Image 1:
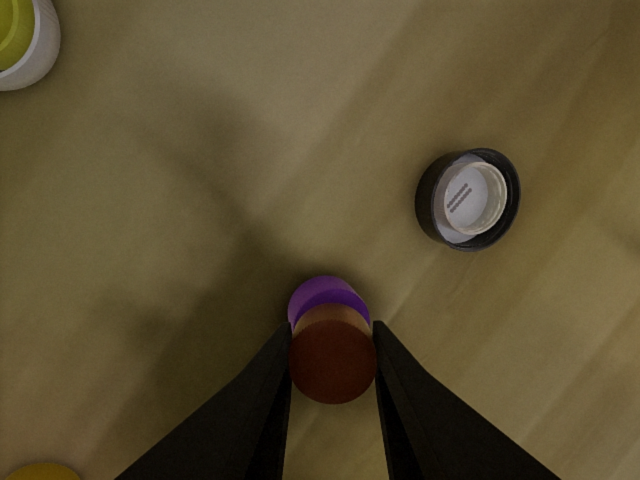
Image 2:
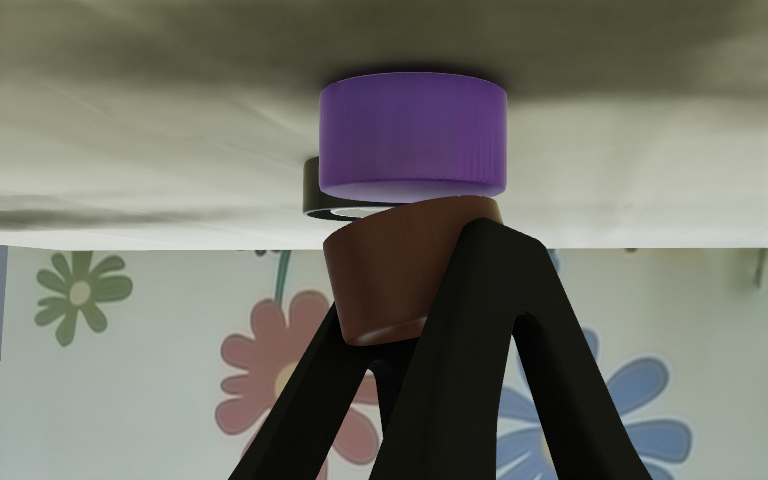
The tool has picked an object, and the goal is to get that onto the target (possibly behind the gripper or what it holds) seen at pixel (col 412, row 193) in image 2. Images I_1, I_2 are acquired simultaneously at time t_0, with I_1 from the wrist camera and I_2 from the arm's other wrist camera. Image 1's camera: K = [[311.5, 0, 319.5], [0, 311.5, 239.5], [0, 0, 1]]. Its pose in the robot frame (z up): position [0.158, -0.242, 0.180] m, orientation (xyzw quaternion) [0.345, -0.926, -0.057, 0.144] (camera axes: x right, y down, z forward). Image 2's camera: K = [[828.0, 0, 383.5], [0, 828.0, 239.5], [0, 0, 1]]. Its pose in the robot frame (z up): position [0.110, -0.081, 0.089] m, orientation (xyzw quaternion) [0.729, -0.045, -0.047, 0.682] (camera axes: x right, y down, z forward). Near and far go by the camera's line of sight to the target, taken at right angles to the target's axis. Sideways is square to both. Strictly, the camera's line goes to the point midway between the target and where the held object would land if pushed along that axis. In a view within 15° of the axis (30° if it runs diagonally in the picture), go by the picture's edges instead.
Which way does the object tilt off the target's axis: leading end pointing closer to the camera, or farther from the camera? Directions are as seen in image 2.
farther
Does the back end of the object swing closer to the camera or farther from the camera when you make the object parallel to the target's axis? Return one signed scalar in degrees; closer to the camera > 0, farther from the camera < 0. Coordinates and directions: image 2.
-8.4
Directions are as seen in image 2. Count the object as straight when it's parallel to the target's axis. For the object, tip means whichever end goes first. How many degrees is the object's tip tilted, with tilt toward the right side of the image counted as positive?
-13.7°
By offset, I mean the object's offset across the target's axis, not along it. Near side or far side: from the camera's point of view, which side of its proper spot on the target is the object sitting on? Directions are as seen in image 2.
Near side
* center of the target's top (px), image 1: (333, 327)
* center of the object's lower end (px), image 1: (332, 340)
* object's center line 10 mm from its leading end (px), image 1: (332, 353)
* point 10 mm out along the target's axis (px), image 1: (340, 340)
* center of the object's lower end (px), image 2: (409, 225)
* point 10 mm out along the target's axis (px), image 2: (412, 252)
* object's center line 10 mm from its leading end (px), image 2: (424, 284)
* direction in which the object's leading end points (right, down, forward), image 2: [-0.23, -0.95, 0.21]
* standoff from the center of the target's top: 6 mm
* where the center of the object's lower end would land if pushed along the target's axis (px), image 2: (410, 191)
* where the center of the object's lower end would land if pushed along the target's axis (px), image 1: (328, 332)
